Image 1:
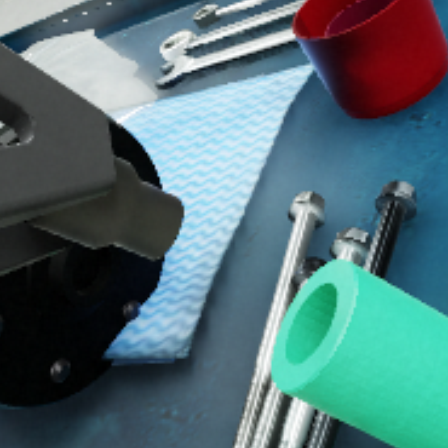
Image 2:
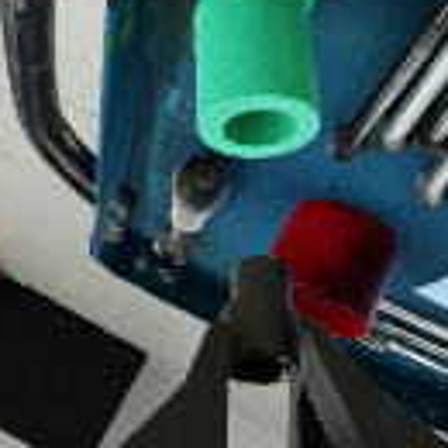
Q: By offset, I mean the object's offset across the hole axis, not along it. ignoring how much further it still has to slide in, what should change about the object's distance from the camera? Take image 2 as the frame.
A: make it closer
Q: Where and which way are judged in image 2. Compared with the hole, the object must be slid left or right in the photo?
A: Right
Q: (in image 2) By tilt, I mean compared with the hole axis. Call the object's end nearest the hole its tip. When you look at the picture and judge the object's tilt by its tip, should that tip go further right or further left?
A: The tip should go further left.
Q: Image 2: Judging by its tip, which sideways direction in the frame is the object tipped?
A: Right
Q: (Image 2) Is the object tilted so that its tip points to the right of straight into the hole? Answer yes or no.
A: yes
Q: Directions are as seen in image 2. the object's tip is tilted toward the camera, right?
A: no
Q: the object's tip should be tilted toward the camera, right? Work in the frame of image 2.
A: yes
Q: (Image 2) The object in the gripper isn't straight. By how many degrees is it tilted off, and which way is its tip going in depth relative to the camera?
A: 12°, tip away from the camera
